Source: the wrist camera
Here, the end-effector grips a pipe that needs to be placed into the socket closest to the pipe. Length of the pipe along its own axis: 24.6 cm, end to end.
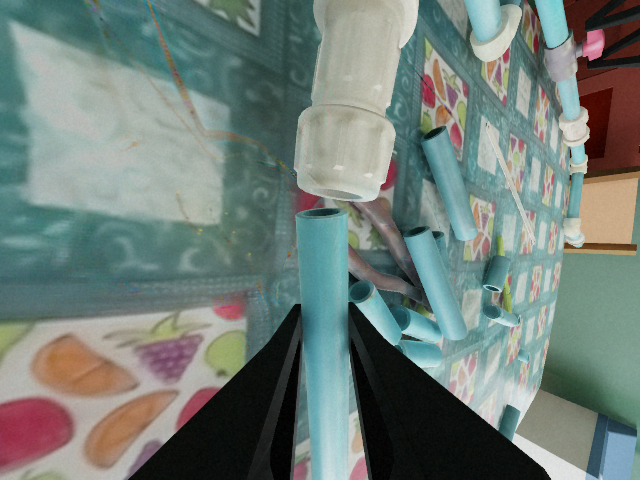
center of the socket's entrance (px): [336, 194]
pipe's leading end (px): [321, 210]
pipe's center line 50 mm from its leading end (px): [324, 319]
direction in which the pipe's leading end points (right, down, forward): [-0.03, -0.96, -0.28]
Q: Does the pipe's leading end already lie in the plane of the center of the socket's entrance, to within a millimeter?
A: no
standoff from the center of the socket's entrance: 9 mm
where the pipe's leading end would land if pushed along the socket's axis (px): [325, 189]
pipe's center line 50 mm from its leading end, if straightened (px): [301, 331]
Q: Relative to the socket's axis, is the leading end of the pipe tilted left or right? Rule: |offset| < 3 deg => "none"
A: left
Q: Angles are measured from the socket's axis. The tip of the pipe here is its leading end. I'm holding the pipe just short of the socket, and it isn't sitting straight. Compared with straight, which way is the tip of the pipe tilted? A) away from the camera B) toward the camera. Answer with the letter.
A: B
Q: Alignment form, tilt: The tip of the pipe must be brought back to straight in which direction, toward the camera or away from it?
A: The tip must be brought back 13.4° away from the camera.
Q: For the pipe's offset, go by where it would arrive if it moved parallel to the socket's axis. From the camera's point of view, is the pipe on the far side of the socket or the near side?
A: The near side
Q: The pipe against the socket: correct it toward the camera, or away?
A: away
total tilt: 17.0 deg
